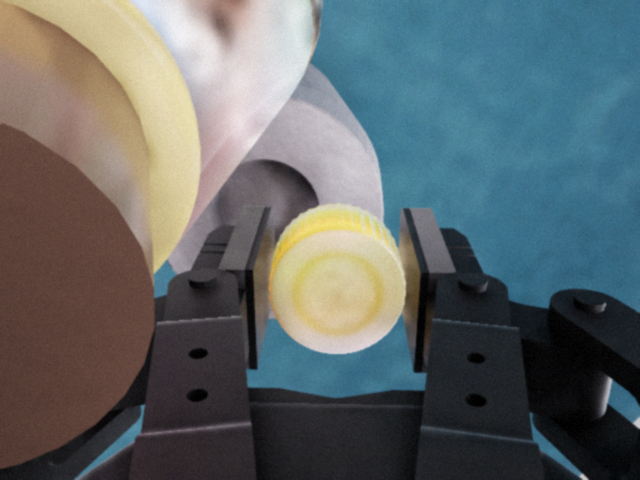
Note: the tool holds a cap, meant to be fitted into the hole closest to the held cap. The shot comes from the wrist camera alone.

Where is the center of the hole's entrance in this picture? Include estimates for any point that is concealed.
x=265, y=213
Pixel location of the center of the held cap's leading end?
x=336, y=264
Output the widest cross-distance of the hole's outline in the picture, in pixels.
111 px
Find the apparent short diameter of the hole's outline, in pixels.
104 px
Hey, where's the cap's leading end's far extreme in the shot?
x=319, y=320
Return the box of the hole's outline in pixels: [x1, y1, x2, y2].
[210, 159, 320, 264]
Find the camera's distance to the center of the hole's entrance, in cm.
19.2 cm
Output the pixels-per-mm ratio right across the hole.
3.5
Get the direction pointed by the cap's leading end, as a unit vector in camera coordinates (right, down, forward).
[0.00, -0.29, 0.96]
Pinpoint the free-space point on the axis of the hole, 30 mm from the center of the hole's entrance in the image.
x=248, y=249
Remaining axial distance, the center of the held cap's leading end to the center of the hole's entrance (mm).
30 mm
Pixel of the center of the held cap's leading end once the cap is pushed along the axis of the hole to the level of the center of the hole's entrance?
x=339, y=225
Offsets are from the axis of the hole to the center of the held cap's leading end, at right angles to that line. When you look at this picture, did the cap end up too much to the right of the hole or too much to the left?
right
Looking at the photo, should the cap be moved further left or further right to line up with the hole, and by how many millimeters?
Further left, 22 mm
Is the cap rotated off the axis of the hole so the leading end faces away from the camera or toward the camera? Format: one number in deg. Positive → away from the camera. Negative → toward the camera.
4
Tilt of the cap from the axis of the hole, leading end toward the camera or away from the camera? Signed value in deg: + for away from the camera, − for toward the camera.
4
